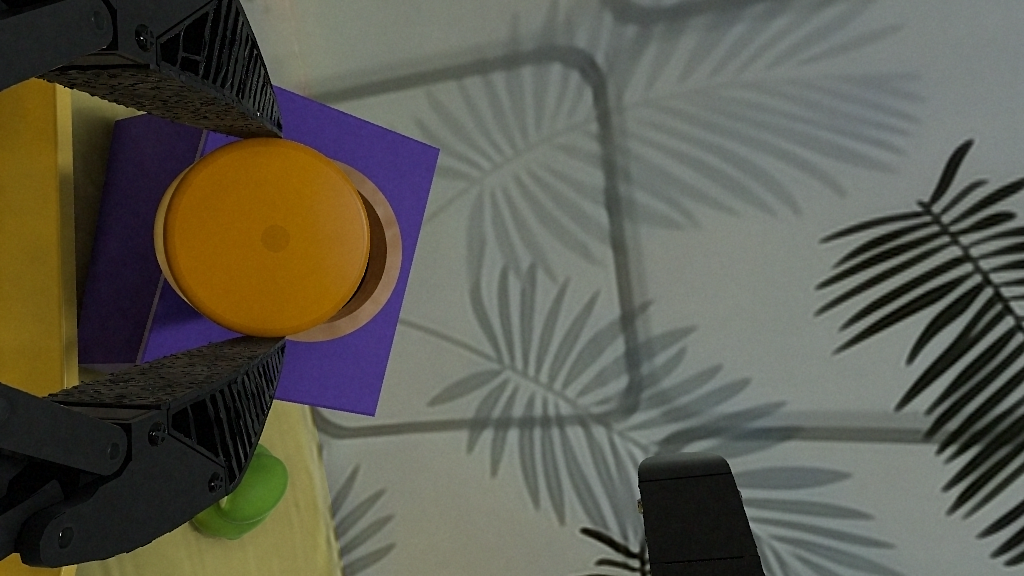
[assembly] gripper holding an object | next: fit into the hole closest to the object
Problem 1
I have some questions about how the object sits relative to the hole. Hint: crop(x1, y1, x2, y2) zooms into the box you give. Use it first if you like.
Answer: crop(0, 20, 510, 530)
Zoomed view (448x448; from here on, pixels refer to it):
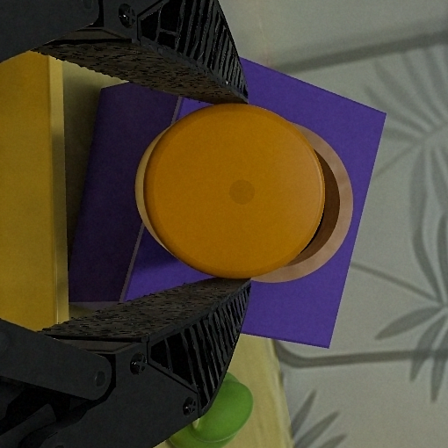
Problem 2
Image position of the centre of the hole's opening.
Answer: (275,200)
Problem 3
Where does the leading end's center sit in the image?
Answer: (219,190)
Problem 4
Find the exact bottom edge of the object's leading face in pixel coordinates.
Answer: (217,265)
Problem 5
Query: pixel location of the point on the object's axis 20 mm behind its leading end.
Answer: (230,191)
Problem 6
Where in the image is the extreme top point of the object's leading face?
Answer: (220,115)
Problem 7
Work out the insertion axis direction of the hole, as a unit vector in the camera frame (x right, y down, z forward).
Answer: [-0.48, 0.00, 0.87]
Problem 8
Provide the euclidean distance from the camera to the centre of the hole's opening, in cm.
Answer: 26.4 cm
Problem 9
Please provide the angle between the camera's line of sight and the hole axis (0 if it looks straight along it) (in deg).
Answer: 13
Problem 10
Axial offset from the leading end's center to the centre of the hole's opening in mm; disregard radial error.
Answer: Unclear when looking along the axis: about 16 to 44 mm. A look from the side would help.
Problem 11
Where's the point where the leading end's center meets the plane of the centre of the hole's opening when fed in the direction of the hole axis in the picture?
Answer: (208,195)
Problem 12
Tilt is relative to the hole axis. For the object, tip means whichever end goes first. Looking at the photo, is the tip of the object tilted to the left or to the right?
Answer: To the left.
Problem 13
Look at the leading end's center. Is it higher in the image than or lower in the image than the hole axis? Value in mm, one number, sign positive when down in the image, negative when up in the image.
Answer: -1
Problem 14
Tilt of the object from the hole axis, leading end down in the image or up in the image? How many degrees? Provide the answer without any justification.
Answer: 4° up
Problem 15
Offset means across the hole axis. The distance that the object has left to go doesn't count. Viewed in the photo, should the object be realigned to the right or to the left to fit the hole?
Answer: Right
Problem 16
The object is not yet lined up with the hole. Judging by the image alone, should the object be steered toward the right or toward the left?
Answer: Toward the right
